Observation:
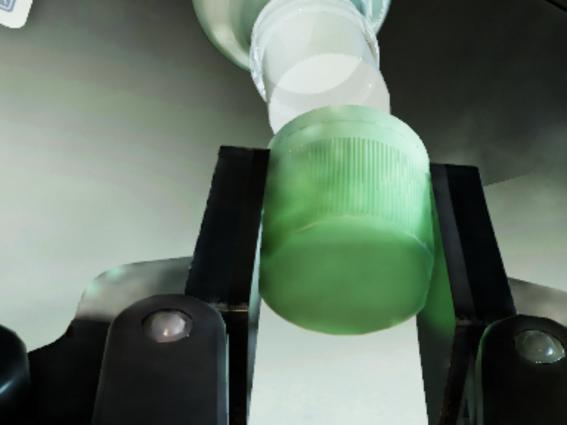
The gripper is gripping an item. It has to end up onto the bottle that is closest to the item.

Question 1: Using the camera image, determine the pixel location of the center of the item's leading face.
[346, 169]
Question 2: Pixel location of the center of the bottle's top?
[329, 110]
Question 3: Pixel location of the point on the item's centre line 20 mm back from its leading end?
[345, 268]
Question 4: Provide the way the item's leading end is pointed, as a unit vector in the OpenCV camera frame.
[0.00, -0.70, 0.72]
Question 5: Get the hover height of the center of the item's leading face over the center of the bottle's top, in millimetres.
20.6 mm
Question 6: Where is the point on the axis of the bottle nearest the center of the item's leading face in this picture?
[347, 169]
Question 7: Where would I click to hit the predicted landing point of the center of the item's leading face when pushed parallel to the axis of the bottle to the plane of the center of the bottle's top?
[329, 109]
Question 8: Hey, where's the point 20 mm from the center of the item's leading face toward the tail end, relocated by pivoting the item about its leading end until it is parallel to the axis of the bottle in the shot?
[367, 242]
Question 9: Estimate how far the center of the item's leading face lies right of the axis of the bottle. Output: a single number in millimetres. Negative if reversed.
-0.1
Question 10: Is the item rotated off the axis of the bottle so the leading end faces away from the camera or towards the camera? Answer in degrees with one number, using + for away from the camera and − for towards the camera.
-10
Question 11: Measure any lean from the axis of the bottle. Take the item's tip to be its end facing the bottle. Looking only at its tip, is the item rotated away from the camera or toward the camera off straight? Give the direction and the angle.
Toward the camera, 10°
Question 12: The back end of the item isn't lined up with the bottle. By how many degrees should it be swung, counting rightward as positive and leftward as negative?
+11°
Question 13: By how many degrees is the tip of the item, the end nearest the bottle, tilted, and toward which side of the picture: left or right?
11° to the right
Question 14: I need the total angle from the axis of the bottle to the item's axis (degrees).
15°
